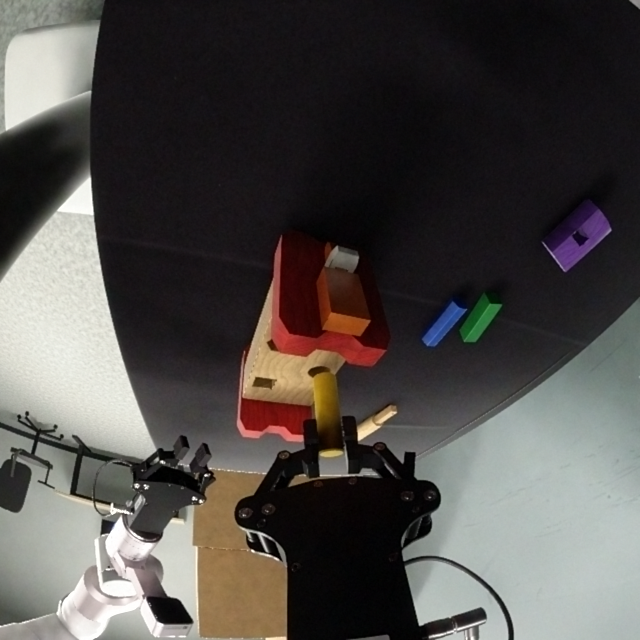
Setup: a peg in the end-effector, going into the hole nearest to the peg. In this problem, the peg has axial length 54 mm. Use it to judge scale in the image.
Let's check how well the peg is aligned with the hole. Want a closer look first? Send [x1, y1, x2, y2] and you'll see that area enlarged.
[230, 340, 350, 460]
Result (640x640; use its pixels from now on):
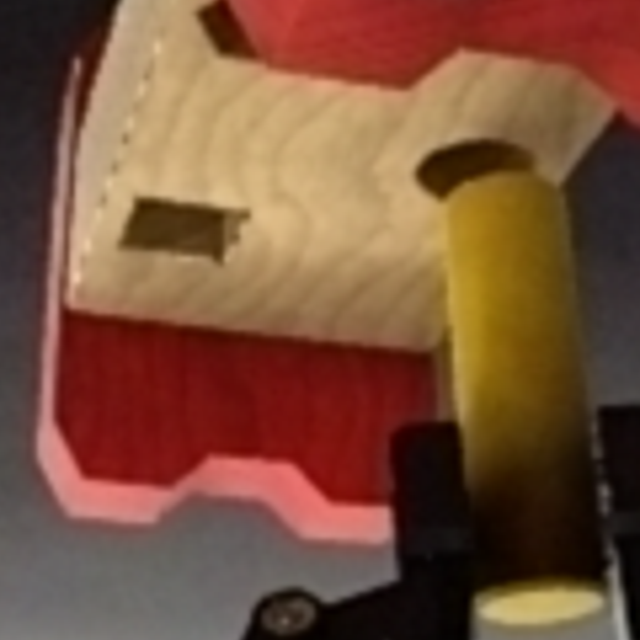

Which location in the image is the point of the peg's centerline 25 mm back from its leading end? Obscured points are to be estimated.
(520, 377)

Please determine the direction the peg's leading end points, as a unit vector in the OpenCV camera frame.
[-0.07, -0.76, 0.64]

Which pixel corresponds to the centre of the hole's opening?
(476, 173)

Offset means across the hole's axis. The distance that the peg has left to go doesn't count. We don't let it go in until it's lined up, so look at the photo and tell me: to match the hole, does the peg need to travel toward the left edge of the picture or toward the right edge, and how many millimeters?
Toward the left edge, 3 mm

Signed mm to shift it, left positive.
3 mm

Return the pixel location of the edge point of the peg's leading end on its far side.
(505, 227)

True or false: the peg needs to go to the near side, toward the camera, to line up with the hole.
False

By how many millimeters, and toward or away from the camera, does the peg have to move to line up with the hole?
3 mm away from the camera.

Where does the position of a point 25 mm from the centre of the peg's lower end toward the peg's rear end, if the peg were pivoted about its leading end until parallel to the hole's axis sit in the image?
(518, 376)

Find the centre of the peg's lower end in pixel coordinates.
(503, 198)

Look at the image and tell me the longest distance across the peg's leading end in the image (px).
122

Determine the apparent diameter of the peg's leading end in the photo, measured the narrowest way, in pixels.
59

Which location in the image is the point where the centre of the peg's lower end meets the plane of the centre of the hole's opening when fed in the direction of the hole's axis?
(499, 158)

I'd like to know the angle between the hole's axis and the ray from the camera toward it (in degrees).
59
